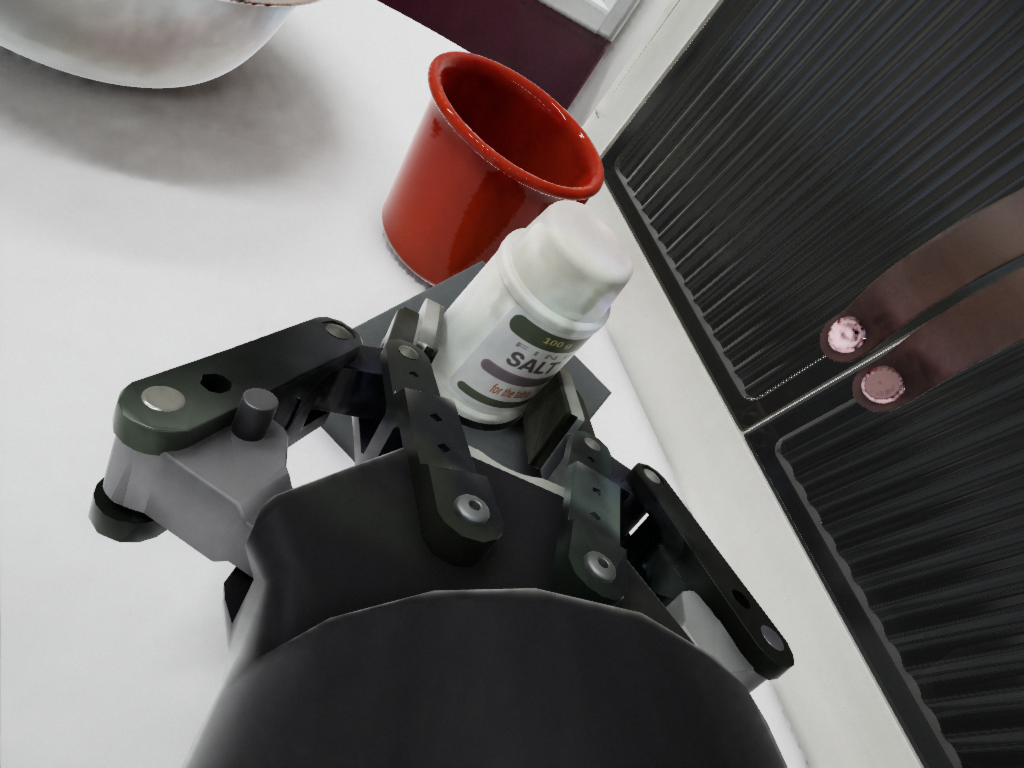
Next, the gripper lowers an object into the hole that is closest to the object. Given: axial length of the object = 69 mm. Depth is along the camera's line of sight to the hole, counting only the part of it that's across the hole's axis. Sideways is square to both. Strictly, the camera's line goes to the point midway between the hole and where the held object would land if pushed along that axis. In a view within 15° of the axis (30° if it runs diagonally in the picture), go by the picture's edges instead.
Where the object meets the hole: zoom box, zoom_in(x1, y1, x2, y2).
zoom_in(350, 130, 700, 480)
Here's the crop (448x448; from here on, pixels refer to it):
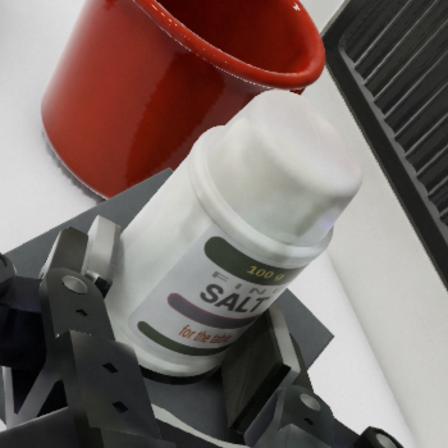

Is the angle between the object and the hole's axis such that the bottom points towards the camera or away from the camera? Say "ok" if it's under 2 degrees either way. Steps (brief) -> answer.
Bottom at (161,306)
50 mm back along its center line: (263,188)
If it were straight, that would be at (263,186)
The difference has a component of 1.0 px towards the camera
At about 2.34 px/mm, that's 1.0 / 2.34 = 0.4 mm
Its top leans asin(0.4 / 50) = 0° that way
Answer: ok

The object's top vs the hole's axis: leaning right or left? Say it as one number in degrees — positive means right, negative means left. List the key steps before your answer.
Bottom at (161,306)
50 mm back along its center line: (263,188)
If it were straight, that would be at (263,186)
The difference has a component of 1.8 px right
At about 4.41 px/mm, that's 1.8 / 4.41 = 0.4 mm
Its top leans asin(0.4 / 50) = 0° that way
Answer: 0
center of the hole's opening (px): (158,313)
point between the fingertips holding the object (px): (178,285)
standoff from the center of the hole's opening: 2.4 mm
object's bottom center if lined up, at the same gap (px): (162,308)
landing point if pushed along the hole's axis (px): (157,311)
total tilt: 1 degree
